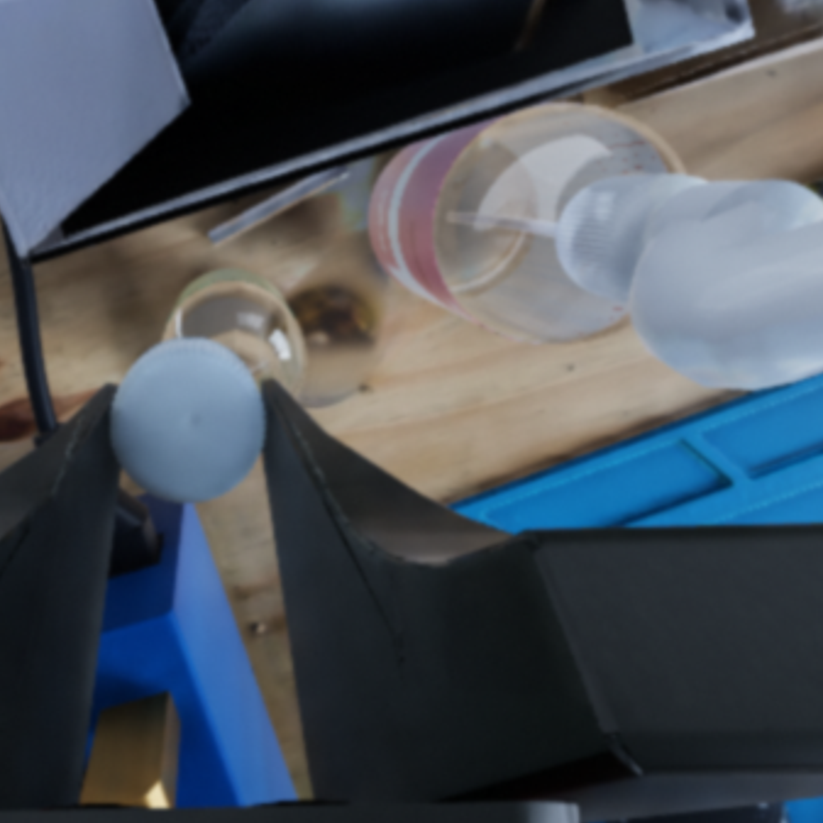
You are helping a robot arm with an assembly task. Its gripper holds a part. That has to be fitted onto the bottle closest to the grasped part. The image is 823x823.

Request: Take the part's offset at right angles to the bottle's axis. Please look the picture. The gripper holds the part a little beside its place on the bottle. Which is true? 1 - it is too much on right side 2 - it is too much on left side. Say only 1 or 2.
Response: 2
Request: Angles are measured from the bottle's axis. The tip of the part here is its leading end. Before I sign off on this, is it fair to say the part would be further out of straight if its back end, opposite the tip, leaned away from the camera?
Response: No
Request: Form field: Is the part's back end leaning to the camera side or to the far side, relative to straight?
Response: The back end leans 7° to the camera side.
